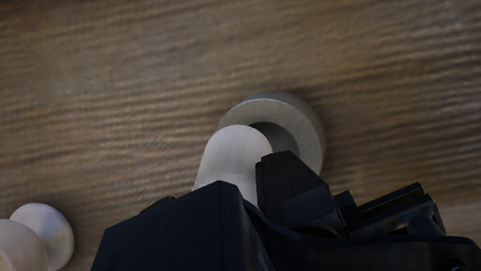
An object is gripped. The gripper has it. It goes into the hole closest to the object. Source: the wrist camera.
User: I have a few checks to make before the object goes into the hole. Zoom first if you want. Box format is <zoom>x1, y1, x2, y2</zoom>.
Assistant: <zoom>130, 30, 340, 240</zoom>
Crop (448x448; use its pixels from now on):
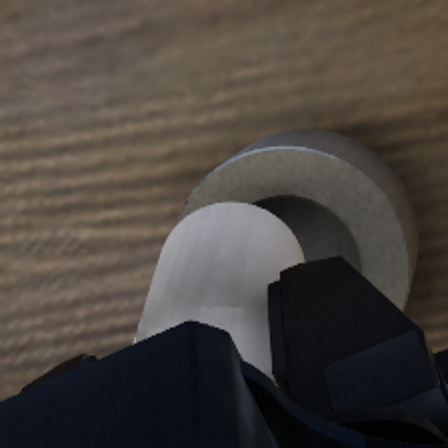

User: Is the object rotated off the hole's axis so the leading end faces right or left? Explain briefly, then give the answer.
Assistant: Leading end at (231, 274)
30 mm back along its center line: (229, 321)
If it were straight, that would be at (196, 316)
The difference has a component of 32.1 px right
At about 5.52 px/mm, that's 32.1 / 5.52 = 5.8 mm
Its tail end leans asin(5.8 / 30) = 11° that way, so its leading end points left
=> left

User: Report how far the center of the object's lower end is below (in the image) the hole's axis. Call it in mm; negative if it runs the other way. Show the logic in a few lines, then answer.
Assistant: Leading end at (231, 274), hole at (287, 268)
Gap along the axis ≈ 17.0 mm
Pushed straight in, it lands at (248, 255)
Its miss has a component of 11.1 px up in the image
Scale that way ≈ 4.53 px/mm
Offset = 11.1 / 4.53 = 2.5 mm
=> -2.5

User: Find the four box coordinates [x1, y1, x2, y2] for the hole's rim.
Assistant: [215, 195, 361, 340]

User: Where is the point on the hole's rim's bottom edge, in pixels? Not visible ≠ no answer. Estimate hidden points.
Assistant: (286, 340)

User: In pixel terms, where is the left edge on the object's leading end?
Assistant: (157, 274)

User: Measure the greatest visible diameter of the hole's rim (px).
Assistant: 149 px

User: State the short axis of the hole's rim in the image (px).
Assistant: 142 px

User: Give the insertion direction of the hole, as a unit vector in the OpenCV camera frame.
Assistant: [0.21, -0.20, 0.96]

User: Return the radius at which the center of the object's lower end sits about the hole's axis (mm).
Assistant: 8.9 mm
